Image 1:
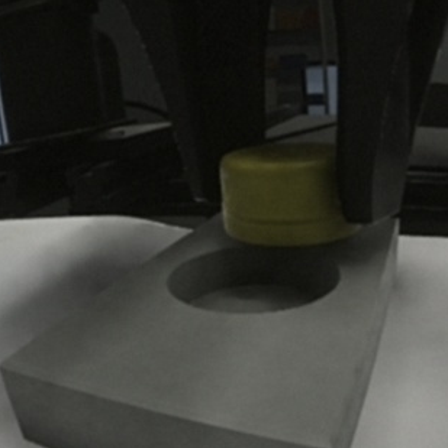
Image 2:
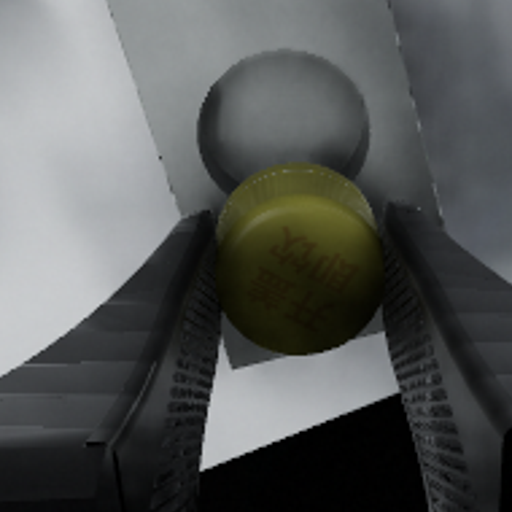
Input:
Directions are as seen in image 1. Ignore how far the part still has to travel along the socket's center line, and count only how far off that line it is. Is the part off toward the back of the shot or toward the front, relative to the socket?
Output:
Toward the back
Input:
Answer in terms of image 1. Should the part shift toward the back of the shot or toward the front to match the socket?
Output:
Toward the front
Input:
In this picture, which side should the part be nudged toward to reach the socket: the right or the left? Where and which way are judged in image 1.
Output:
It should be nudged toward the left.
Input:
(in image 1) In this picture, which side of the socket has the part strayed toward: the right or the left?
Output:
It has strayed toward the right.
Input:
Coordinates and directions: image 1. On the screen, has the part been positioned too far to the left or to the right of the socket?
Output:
It has been positioned too far to the right.
